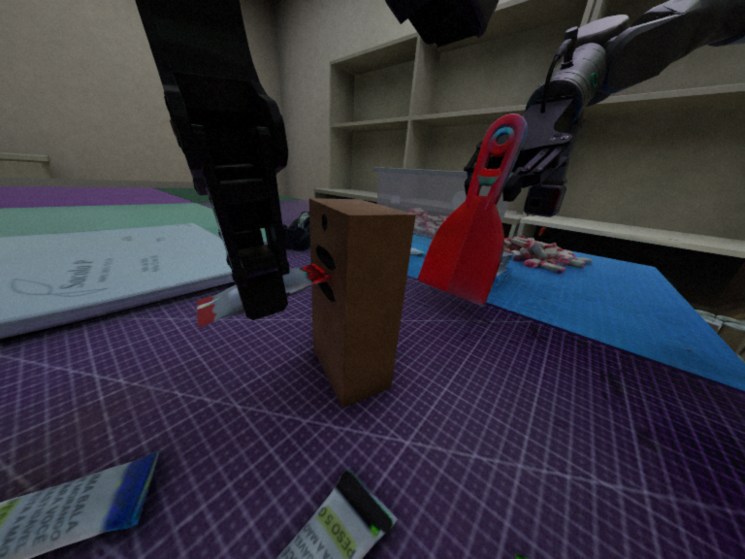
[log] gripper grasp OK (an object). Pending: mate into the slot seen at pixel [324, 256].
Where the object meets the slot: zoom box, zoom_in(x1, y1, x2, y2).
zoom_in(150, 150, 350, 350)
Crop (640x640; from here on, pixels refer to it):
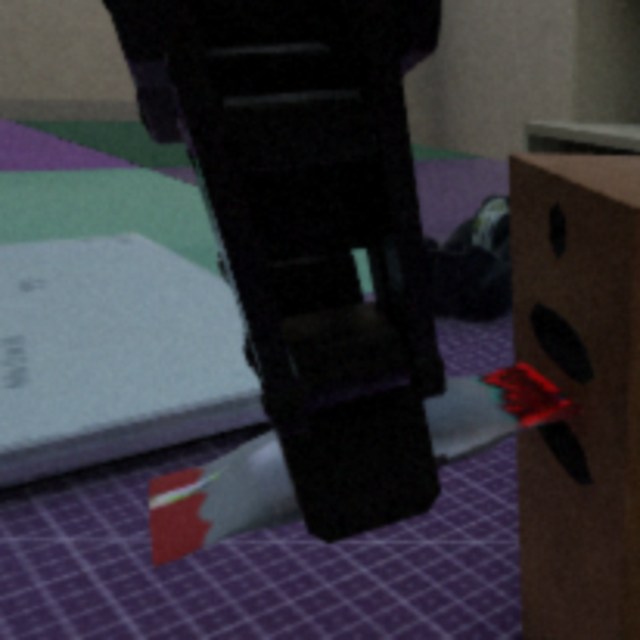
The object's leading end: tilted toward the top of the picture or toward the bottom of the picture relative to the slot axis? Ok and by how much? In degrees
up, 12 deg
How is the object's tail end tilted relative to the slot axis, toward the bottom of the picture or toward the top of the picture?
down
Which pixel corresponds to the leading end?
(551, 384)
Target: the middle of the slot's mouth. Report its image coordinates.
(558, 340)
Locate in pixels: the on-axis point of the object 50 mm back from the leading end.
(247, 489)
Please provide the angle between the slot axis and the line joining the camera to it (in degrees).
72 deg
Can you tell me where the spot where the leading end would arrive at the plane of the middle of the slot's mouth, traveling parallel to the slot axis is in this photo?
(558, 384)
